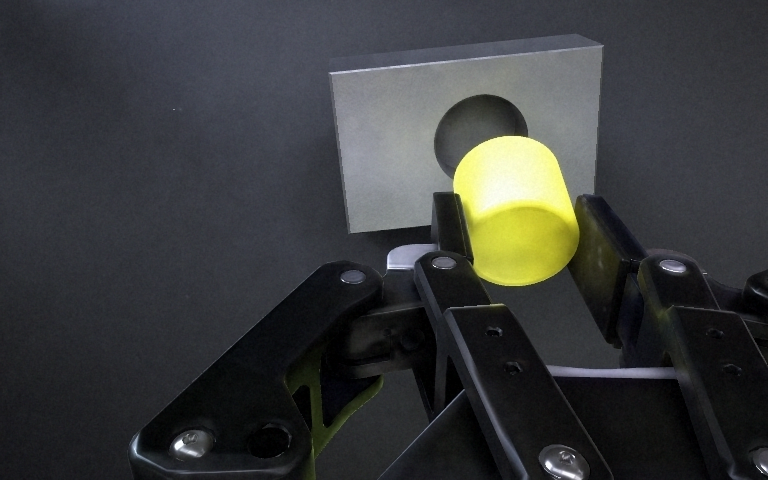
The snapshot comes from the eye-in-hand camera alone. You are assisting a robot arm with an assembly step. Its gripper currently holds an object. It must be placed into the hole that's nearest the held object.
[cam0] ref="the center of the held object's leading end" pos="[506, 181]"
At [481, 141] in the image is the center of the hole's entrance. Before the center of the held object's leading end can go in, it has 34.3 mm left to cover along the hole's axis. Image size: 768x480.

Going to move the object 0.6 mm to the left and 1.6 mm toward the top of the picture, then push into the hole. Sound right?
Not yet. Swing the object's rear end 5 deg to the right and 15 deg toward the top of the picture, pivoting on its leading end. Then make that move, and slide it straight in.
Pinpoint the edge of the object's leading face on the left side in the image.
[453, 180]
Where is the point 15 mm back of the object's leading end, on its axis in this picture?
[513, 212]
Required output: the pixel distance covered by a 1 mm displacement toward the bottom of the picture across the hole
2.9
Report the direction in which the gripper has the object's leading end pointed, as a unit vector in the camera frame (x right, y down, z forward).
[0.02, -0.64, 0.76]
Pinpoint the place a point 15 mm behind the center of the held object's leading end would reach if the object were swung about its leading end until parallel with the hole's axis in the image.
[519, 200]
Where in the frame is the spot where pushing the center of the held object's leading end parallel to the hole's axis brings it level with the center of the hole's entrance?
[482, 146]
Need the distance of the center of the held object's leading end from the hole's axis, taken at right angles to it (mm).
1.7
